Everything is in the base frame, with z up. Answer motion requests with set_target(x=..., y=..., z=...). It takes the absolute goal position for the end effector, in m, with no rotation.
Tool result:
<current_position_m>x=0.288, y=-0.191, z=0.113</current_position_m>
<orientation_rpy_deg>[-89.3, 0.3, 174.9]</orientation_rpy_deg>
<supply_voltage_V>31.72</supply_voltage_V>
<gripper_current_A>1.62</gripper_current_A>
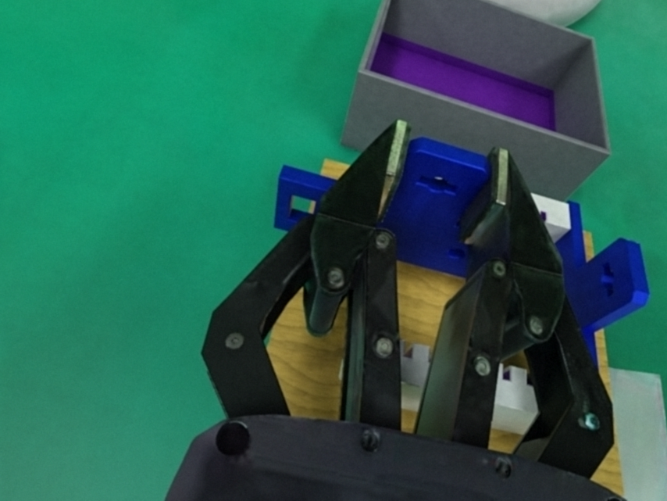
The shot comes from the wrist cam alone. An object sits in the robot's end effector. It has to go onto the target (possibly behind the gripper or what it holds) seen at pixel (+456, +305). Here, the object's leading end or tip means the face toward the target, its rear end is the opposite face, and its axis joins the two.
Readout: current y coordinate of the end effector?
-0.191 m

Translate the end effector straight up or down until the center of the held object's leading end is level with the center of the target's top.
set_target(x=0.288, y=-0.191, z=0.091)

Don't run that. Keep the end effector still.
set_target(x=0.288, y=-0.191, z=0.113)
